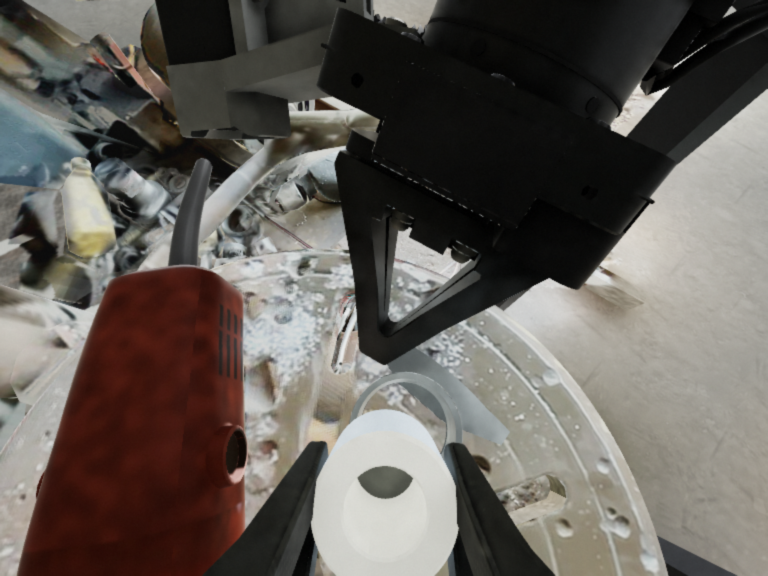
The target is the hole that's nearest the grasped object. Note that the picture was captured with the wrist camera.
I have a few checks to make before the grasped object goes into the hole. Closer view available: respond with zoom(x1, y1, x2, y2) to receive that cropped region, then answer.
zoom(180, 286, 470, 576)
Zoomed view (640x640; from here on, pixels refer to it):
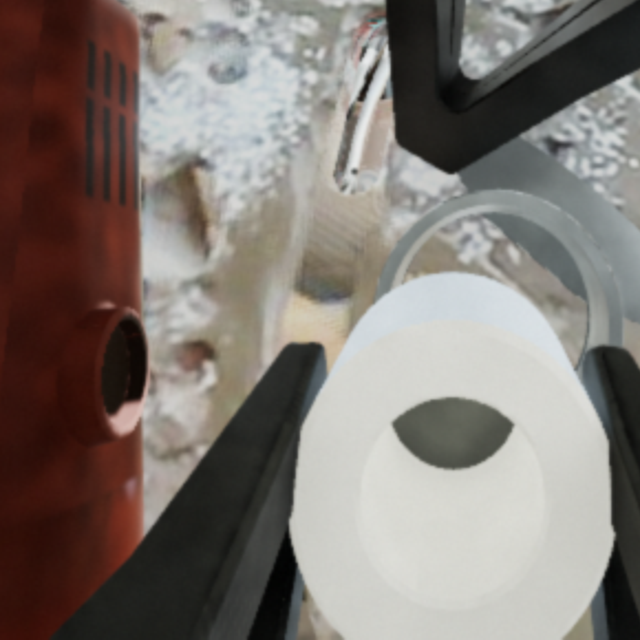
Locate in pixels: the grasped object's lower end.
(453, 394)
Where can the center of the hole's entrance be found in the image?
(497, 319)
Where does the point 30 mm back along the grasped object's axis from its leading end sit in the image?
(452, 489)
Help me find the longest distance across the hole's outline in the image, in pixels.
241 px
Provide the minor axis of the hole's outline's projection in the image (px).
221 px
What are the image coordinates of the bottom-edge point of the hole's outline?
(500, 446)
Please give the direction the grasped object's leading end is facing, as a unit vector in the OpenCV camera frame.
[0.01, 0.18, 0.98]
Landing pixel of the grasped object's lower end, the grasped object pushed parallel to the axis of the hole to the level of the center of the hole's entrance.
(453, 388)
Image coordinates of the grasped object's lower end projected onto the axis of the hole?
(499, 321)
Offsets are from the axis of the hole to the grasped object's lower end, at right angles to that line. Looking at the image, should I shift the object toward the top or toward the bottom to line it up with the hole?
Shift it toward the top of the image.
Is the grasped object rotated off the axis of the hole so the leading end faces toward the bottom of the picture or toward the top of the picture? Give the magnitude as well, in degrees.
Up, 8.9°
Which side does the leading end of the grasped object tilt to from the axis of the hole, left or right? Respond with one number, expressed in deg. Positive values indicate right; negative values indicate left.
-0.7
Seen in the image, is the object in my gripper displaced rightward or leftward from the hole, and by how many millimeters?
Leftward, 6.9 mm
